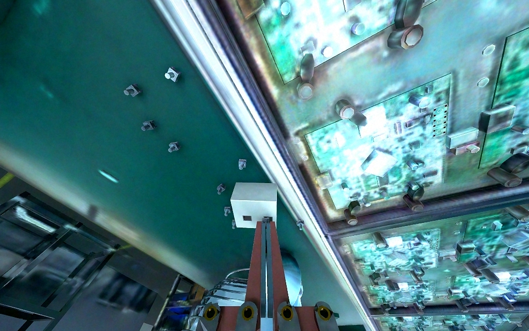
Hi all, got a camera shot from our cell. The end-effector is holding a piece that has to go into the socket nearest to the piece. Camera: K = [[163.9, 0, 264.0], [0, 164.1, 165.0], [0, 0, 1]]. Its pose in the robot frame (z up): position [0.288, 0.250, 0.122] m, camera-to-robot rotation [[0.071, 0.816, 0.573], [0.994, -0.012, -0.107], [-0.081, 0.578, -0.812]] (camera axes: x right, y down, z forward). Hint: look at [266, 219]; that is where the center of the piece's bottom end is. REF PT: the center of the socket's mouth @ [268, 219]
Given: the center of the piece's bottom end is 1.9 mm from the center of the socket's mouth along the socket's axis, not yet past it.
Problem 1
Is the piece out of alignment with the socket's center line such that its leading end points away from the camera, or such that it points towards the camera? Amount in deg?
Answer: Can't tell exactly from this view: somewhere between 6° away and 40° away. A closer look or another angle would help.
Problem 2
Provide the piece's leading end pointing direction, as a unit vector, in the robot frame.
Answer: [0.18, -0.07, -0.98]
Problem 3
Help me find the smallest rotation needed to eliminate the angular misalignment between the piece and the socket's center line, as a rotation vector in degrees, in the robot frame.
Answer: [4, 10, 0]
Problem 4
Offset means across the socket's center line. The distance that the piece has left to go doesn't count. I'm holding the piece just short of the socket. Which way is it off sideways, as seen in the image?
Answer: Left.
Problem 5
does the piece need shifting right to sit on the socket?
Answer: yes
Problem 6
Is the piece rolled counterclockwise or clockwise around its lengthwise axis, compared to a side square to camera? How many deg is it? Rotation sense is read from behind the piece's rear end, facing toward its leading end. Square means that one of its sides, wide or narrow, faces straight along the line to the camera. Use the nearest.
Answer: Can't tell exactly from this view: somewhere between 37° clockwise and 18° counterclockwise. A closer look or another angle would help.
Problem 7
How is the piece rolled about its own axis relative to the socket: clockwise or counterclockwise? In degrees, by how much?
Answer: Hard to tell from this view: probably between 17° clockwise and 38° counterclockwise. I'd look again from closer, or from another side.
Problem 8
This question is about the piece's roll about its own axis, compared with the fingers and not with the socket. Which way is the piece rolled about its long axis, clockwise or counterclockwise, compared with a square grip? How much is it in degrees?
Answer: Unclear from this view: probably between 1° counterclockwise and 56° counterclockwise. A closer look or another angle would help.
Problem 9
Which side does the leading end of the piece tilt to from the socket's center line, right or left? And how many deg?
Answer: 3° left
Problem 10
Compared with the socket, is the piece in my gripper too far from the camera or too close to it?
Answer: It's too close to the camera.
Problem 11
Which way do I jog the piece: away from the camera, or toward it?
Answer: away
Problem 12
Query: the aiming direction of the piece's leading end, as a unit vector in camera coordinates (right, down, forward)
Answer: [0.02, -0.42, 0.91]
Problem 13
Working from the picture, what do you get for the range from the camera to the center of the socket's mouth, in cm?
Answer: 16.5 cm
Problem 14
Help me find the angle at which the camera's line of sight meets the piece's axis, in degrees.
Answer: 43
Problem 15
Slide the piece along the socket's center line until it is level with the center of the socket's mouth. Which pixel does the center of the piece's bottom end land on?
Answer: [266, 217]
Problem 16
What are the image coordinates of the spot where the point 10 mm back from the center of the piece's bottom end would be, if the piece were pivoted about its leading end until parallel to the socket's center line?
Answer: [265, 228]
